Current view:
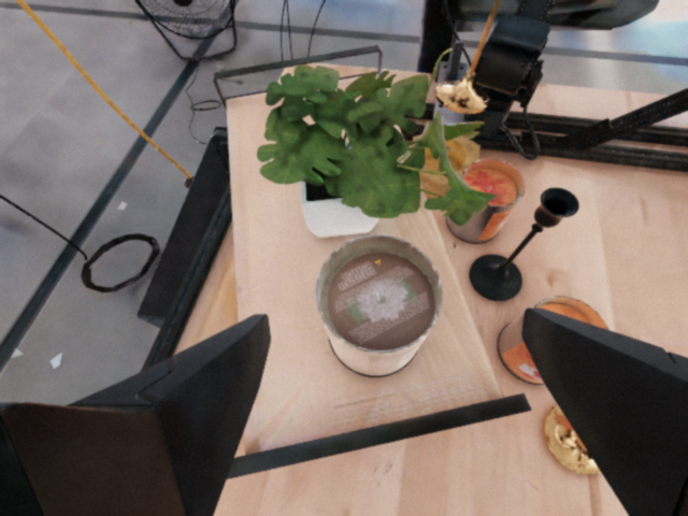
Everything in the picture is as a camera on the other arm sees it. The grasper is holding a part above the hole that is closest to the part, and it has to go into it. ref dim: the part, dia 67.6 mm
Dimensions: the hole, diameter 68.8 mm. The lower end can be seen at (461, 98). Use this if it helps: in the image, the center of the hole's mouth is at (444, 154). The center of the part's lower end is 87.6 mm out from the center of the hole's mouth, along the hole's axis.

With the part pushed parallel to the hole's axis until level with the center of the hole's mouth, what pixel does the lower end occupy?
(446, 149)

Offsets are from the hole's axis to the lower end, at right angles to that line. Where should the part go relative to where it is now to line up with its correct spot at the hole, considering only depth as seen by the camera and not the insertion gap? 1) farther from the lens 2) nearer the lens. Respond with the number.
2

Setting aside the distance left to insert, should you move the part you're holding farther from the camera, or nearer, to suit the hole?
Nearer

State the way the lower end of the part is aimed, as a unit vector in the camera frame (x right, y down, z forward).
[-0.07, 0.56, 0.83]

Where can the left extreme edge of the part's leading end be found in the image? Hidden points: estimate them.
(435, 91)

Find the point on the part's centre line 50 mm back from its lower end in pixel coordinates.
(477, 56)

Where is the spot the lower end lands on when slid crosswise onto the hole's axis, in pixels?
(459, 103)

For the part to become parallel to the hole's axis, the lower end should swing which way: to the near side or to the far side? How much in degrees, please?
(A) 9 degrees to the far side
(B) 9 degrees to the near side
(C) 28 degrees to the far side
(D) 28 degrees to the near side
A

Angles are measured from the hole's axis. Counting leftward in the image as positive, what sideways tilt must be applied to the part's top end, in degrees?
4°

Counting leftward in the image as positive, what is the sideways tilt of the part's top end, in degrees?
-4°

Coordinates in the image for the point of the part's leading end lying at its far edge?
(465, 84)
